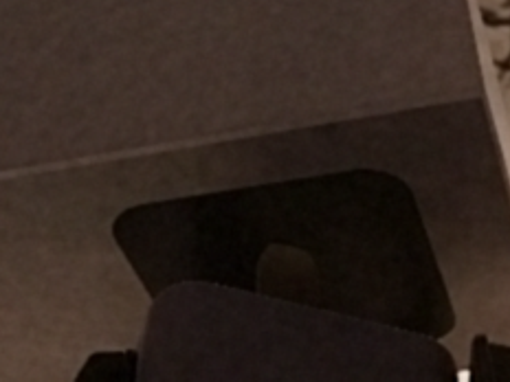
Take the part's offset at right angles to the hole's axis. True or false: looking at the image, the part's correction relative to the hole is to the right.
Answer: True
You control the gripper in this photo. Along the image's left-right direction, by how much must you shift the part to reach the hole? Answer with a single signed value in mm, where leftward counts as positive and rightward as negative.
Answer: -2 mm
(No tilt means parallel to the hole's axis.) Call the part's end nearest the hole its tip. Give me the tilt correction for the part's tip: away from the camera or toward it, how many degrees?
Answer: Toward the camera, 18°
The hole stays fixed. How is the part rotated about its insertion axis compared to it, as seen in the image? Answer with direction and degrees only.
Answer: clockwise 32 degrees
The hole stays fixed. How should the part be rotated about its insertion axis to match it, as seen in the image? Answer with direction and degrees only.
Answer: counterclockwise 32 degrees
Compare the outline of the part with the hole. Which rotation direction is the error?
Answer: Clockwise
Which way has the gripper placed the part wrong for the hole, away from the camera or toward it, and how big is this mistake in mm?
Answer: Toward the camera, 4 mm.
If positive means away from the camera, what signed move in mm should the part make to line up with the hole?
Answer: +4 mm
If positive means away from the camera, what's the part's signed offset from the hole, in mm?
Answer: -4 mm
